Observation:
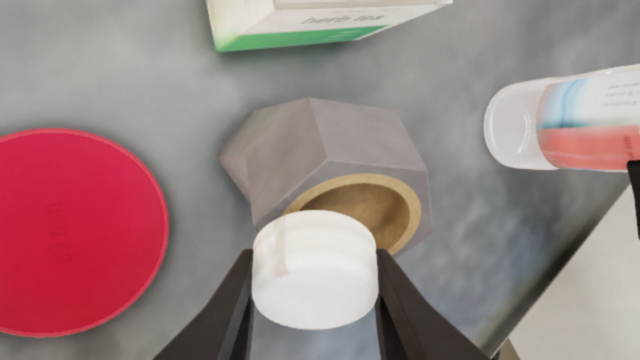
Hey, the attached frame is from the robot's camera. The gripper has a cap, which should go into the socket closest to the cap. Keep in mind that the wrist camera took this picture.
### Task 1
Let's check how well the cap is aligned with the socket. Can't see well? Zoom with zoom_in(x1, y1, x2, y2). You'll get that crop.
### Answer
zoom_in(150, 0, 510, 360)
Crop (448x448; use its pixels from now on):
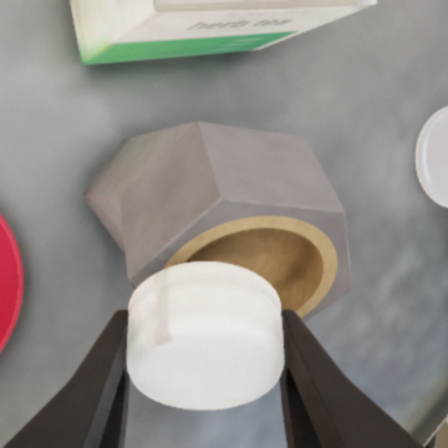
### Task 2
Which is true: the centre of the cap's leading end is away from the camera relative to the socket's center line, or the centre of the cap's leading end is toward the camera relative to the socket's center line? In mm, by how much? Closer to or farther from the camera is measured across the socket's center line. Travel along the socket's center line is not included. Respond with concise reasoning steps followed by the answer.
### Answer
Leading end at [204, 309], socket at [248, 285]
Gap along the axis ≈ 8.7 mm
Pushed straight in, it lands at [199, 286]
Its miss has a component of 11.4 px toward the camera
Scale that way ≈ 2.2 px/mm
Offset = 11.4 / 2.2 = 5.2 mm
Final answer: Toward, 5.2 mm
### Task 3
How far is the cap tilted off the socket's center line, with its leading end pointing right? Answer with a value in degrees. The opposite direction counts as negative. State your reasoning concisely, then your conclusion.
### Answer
Leading end at [204, 309]
20 mm back along its center line: [205, 373]
If it were straight, that would be at [218, 372]
The difference has a component of 12.8 px left
At about 3.99 px/mm, that's 12.8 / 3.99 = 3.2 mm
Its rear end leans asin(3.2 / 20) = 9° that way, so its leading end points right
Final answer: 9
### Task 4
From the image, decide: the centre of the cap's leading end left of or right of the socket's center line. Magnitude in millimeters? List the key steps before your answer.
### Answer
Leading end at [204, 309], socket at [248, 285]
Gap along the axis ≈ 8.7 mm
Pushed straight in, it lands at [199, 286]
Its miss has a component of 47.6 px left
Scale that way ≈ 3.43 px/mm
Offset = 47.6 / 3.43 = 13.9 mm
Final answer: Left, 13.9 mm
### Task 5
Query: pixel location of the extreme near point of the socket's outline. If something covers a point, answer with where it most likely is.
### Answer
[236, 231]
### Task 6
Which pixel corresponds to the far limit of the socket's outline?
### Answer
[258, 329]
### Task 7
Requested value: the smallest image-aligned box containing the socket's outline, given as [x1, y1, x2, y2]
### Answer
[171, 227, 323, 332]
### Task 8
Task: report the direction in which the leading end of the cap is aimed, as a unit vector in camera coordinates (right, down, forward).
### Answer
[-0.02, -0.69, 0.73]
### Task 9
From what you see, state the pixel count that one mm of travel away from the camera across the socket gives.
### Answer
2.2
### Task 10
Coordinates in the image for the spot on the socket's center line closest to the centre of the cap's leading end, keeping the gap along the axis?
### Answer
[255, 308]
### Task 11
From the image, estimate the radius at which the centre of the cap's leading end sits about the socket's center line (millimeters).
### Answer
14.8 mm
